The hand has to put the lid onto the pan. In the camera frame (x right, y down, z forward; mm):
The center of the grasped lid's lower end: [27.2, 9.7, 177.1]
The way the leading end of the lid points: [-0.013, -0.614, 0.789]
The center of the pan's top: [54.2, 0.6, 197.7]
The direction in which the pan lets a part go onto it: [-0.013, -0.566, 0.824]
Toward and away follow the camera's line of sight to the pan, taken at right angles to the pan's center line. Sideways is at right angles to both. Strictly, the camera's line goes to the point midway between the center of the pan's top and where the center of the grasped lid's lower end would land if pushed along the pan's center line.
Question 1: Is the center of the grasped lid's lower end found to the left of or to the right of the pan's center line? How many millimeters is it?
left, 24 mm

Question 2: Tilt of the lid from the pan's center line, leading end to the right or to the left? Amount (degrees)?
right, 1°

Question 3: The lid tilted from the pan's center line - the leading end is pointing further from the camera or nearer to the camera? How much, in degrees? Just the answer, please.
nearer, 3°

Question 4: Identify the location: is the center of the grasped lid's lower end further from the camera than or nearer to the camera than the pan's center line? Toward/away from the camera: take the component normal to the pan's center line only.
nearer
